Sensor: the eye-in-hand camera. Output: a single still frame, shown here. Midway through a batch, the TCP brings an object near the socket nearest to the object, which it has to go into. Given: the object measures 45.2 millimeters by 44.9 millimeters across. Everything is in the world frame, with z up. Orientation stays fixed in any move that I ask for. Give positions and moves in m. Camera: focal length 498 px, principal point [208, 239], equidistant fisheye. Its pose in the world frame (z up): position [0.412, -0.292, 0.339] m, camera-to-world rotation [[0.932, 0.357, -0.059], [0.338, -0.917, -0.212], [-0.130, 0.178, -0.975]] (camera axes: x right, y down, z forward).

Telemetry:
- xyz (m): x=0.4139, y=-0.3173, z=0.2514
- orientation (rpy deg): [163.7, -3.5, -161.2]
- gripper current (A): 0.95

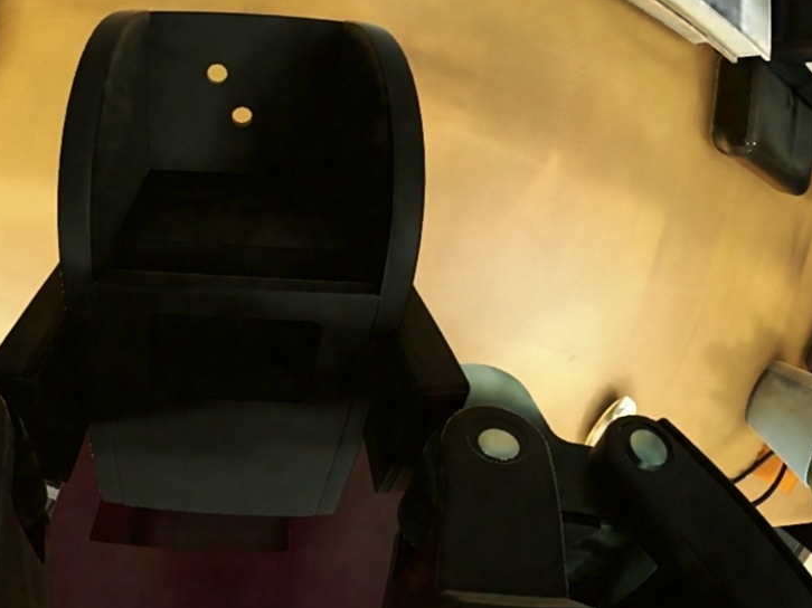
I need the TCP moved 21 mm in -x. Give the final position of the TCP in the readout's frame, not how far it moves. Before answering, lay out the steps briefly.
Now at x=0.4139, y=-0.3173, z=0.2514
Move by x=-0.0210, y=0.0000, z=0.0000
x: 0.4139 - 0.0210 = 0.3929
y: -0.3173 + 0.0000 = -0.3173
z: 0.2514 + 0.0000 = 0.2514
=> x=0.3929, y=-0.3173, z=0.2514
